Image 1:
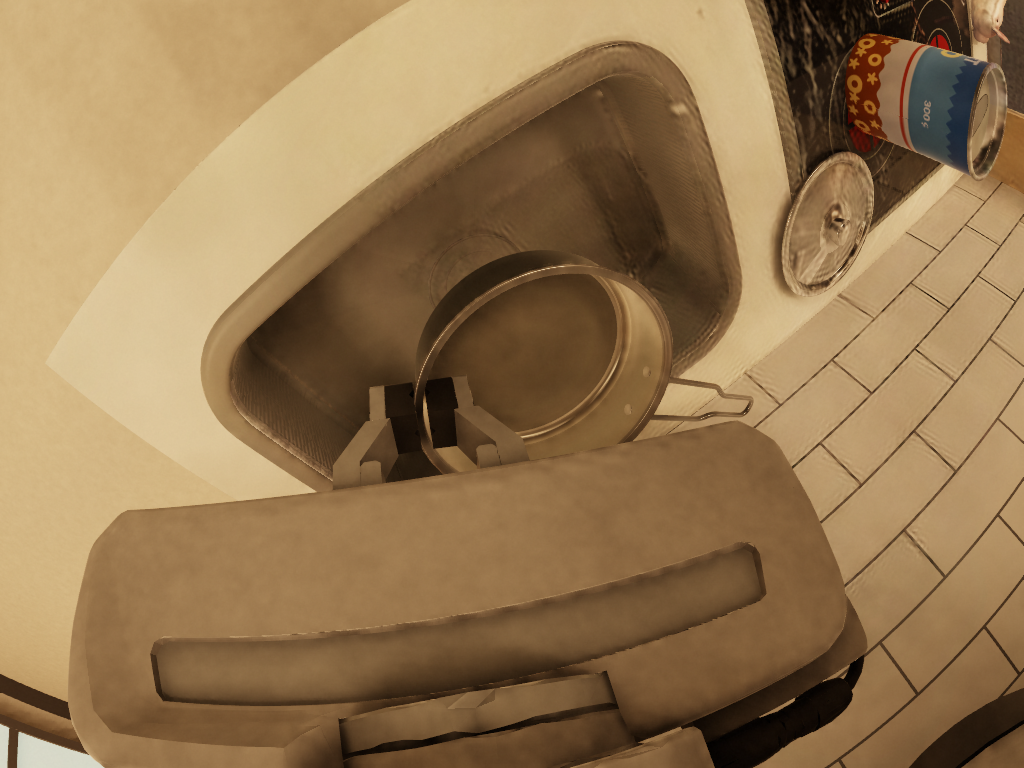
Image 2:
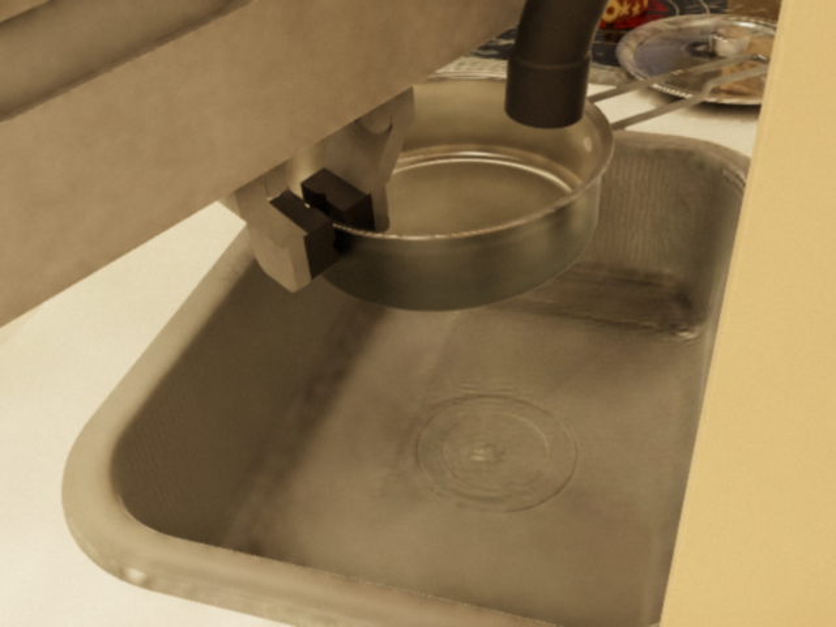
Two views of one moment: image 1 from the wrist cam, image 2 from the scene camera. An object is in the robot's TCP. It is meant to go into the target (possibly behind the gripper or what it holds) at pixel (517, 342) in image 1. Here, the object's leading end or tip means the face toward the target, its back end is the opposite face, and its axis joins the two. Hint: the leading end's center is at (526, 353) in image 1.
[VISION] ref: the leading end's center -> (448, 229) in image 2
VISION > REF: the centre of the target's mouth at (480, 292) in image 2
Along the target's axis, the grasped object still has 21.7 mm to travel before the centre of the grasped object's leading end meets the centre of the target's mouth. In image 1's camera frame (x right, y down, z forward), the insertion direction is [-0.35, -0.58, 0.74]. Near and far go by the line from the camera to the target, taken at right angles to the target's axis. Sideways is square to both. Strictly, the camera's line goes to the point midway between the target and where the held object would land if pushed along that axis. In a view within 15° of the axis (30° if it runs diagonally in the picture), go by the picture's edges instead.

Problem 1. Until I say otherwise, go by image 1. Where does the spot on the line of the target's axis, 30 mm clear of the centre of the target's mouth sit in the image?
(545, 381)
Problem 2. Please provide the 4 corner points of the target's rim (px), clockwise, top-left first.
(193, 385), (658, 45), (740, 319), (425, 542)
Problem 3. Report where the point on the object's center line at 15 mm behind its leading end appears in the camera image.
(539, 374)
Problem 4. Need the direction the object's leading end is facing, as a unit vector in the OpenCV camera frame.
[-0.30, -0.56, 0.77]
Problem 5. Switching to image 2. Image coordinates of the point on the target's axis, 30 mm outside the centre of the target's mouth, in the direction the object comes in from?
(481, 210)
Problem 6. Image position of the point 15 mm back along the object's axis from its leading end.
(444, 186)
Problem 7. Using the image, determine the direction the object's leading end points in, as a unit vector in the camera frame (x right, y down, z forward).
[0.10, 0.78, 0.61]
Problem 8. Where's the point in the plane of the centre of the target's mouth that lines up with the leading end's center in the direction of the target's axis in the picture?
(449, 287)
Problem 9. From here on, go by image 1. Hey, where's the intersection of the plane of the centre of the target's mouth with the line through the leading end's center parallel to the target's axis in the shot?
(507, 326)
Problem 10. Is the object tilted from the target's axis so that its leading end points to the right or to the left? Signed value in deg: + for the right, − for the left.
1.6
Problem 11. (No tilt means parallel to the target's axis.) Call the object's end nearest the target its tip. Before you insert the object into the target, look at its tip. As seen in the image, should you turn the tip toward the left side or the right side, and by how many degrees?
The left side, 1.6 degrees
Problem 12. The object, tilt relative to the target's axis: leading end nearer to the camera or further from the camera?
Further
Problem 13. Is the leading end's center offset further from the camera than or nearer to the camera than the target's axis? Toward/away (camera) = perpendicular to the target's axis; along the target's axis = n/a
Nearer
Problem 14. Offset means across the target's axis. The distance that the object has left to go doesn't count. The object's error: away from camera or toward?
Toward the camera.
